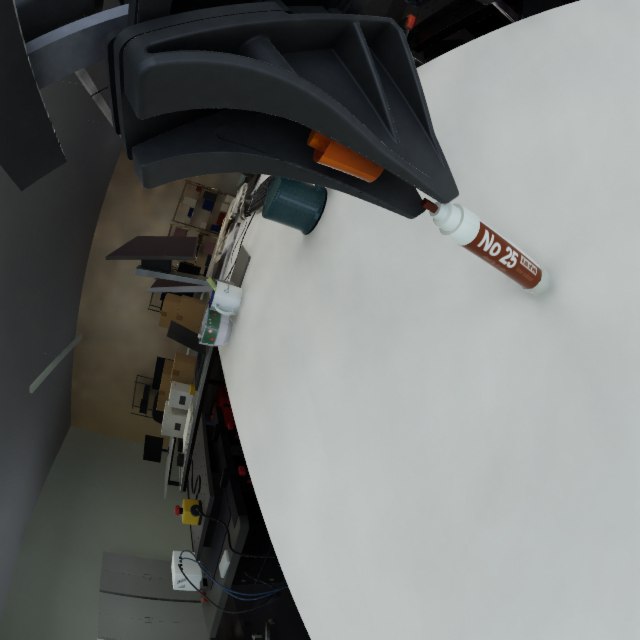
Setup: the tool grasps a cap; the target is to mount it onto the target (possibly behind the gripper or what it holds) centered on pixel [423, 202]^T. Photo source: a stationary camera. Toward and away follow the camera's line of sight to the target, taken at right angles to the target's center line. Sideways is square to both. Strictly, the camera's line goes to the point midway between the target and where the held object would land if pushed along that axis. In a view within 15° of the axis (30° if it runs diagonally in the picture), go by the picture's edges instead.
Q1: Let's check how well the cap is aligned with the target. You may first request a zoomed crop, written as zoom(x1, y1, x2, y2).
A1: zoom(300, 70, 490, 260)
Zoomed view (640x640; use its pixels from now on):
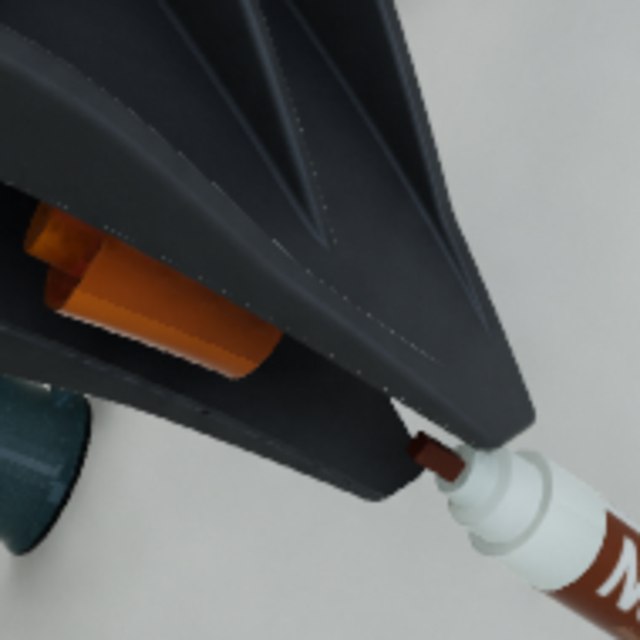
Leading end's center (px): [259, 322]
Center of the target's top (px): [416, 444]
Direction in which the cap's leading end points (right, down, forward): [0.88, 0.24, 0.42]
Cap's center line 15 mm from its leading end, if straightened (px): [150, 265]
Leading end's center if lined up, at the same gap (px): [241, 346]
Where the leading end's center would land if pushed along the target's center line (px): [433, 424]

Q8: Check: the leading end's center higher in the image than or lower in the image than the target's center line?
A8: Higher

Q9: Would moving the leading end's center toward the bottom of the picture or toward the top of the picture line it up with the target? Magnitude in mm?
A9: 4 mm down

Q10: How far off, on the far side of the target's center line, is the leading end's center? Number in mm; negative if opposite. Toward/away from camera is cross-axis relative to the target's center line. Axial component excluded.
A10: -1
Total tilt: 0.1 deg
